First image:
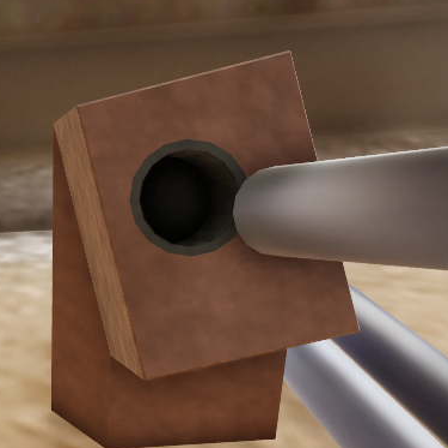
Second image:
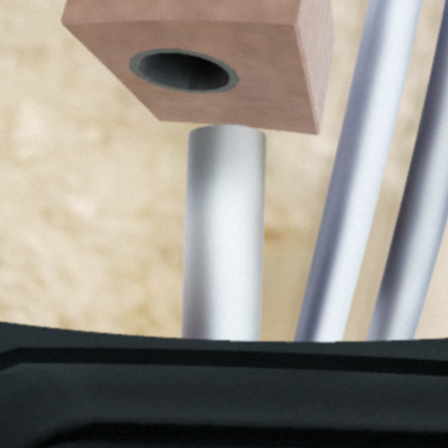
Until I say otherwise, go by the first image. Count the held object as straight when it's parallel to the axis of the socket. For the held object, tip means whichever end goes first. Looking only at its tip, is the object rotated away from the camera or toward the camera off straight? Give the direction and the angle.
Toward the camera, 8°

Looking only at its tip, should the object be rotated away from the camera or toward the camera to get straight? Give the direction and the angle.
Away from the camera, 8°

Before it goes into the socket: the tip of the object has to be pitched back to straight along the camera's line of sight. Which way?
Away from the lens

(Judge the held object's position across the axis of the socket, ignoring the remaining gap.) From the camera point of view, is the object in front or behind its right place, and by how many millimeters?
Behind, 7.8 mm

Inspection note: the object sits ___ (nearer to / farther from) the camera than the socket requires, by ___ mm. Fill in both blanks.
Farther from, 7.8 mm

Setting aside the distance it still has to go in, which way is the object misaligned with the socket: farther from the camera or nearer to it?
Farther

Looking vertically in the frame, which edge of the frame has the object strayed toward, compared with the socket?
The bottom edge

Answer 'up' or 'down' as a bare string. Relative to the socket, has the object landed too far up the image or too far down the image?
down
